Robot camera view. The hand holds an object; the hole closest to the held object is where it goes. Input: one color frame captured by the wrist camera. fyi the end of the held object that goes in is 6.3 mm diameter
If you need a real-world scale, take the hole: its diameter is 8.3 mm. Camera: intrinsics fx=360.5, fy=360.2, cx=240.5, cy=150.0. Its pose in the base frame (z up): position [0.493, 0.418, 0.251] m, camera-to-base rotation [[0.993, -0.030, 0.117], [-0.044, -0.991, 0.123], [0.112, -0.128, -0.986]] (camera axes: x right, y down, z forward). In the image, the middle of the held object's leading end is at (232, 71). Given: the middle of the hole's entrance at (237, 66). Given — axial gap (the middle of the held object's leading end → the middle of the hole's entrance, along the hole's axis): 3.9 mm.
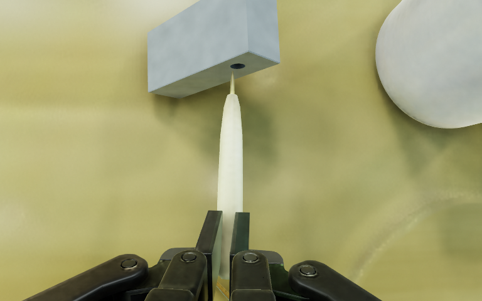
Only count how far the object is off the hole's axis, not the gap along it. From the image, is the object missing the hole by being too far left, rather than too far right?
Yes
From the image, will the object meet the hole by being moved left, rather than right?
No
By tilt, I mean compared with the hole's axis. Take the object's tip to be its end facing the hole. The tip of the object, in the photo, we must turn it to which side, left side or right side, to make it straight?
left
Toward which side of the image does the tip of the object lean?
Right
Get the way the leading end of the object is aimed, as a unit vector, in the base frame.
[0.07, 0.98, -0.17]
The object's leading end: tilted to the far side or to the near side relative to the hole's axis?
far side
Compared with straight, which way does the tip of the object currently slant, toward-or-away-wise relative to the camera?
Away from the camera
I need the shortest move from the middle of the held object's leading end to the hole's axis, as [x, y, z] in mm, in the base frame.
[3.2, 0.0, -3.3]
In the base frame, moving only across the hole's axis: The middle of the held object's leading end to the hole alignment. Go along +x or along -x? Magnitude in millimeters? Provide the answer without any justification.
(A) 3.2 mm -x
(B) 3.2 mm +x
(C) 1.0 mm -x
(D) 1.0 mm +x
B
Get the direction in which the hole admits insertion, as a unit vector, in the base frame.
[0.00, 1.00, 0.00]
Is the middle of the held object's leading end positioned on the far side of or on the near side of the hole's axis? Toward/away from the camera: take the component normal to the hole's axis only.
near side
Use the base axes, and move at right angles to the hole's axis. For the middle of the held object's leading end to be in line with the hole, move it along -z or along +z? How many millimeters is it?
-z, 3.3 mm
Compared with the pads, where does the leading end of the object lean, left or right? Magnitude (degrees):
left, 1 degree
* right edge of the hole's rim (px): (245, 65)
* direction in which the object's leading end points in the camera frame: [0.01, -0.96, 0.30]
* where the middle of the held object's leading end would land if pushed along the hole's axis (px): (232, 64)
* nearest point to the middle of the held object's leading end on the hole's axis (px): (238, 73)
